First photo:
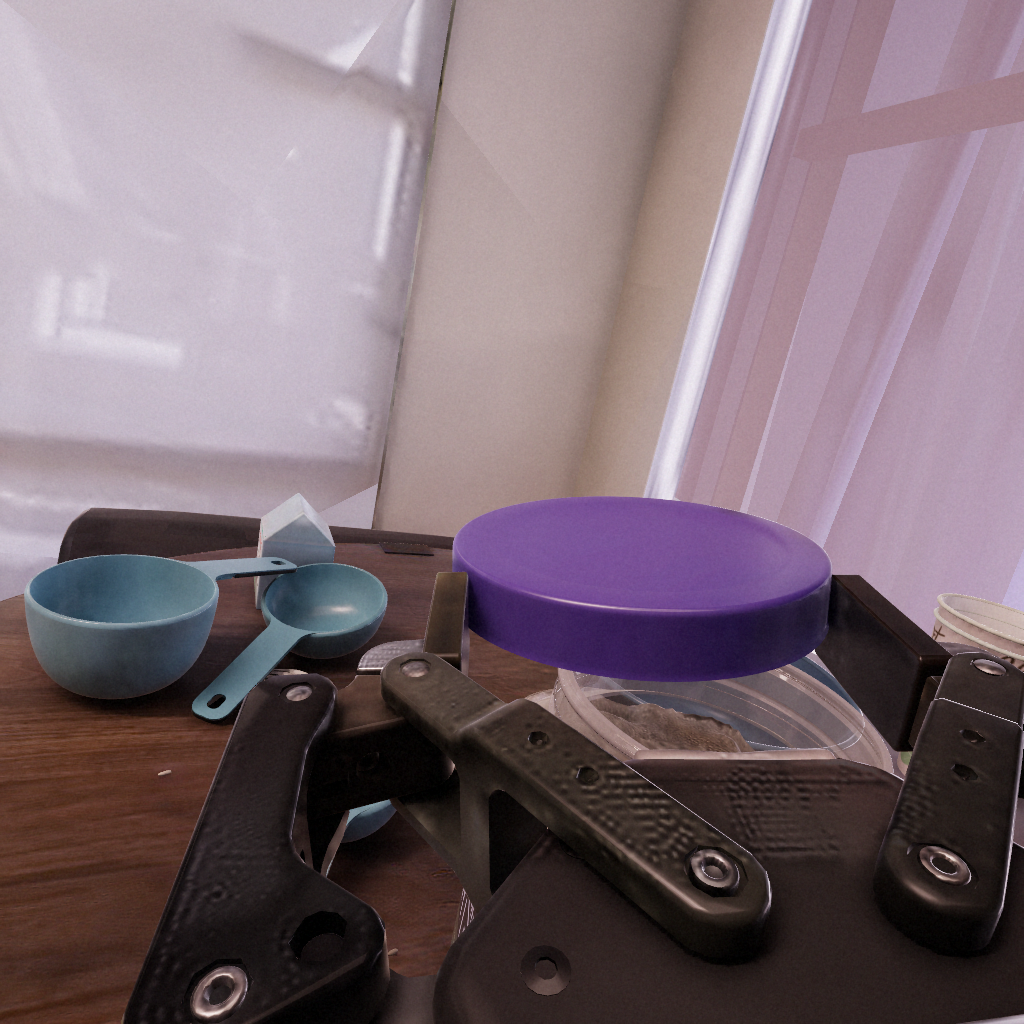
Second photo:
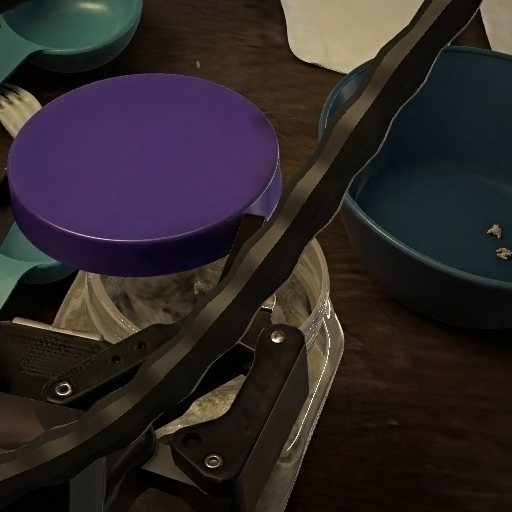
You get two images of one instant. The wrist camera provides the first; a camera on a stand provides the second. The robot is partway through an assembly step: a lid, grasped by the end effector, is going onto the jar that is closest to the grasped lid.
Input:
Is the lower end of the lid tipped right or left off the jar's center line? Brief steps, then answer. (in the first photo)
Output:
Lower end at (631, 591)
10 mm back along its center line: (633, 555)
If it were straight, that would be at (641, 556)
The difference has a component of 7.5 px left
At about 3.93 px/mm, that's 7.5 / 3.93 = 1.9 mm
Its rear end leans asin(1.9 / 10) = 11° that way, so its lower end points right
Answer: right
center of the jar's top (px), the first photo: (721, 694)
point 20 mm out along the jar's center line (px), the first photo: (743, 626)
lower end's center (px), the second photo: (146, 184)
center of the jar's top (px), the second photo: (211, 263)
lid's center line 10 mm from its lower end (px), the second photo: (144, 161)
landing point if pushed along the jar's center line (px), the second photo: (139, 227)
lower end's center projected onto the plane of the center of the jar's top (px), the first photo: (611, 663)
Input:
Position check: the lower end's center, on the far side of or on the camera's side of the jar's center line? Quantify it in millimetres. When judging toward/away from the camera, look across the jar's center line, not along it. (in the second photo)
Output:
far side, 11.6 mm
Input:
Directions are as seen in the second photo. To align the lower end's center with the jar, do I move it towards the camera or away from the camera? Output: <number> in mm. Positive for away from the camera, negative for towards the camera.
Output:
-11.6
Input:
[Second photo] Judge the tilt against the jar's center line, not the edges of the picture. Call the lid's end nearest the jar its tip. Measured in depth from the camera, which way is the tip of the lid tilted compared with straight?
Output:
Toward the camera
